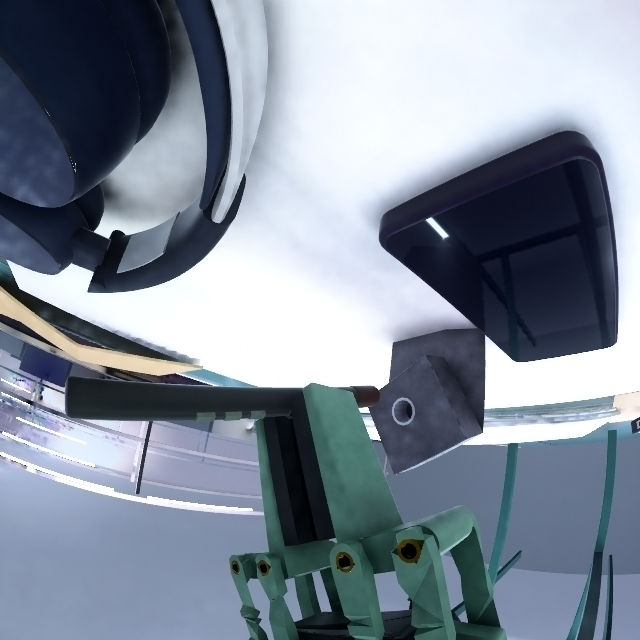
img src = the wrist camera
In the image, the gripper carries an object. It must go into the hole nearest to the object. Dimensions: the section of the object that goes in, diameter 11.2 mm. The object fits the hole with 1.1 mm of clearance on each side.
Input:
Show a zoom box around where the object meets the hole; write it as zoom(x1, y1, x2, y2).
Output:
zoom(340, 330, 450, 440)
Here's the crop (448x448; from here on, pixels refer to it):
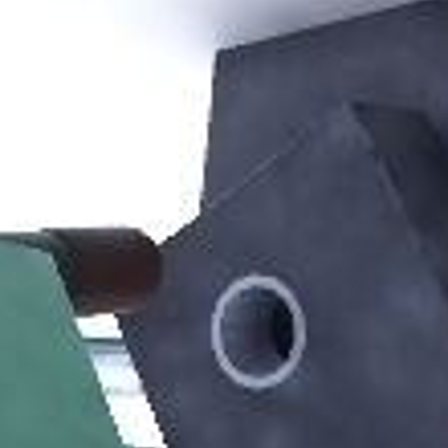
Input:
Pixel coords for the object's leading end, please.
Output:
(131, 268)
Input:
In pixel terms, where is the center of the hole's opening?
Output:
(256, 331)
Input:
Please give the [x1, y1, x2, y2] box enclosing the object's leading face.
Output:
[95, 224, 168, 311]
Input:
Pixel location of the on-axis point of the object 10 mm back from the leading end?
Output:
(88, 271)
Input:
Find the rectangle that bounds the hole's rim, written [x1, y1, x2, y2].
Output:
[220, 285, 295, 377]
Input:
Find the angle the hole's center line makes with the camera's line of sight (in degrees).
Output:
36 degrees
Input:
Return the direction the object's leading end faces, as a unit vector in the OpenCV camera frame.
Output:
[0.65, 0.15, 0.74]
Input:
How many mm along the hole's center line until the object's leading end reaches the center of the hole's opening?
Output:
27.0 mm
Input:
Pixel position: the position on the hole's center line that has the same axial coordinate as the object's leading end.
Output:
(133, 343)
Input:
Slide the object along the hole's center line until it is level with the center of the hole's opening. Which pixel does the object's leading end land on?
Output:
(254, 265)
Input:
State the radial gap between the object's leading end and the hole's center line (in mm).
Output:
9.6 mm
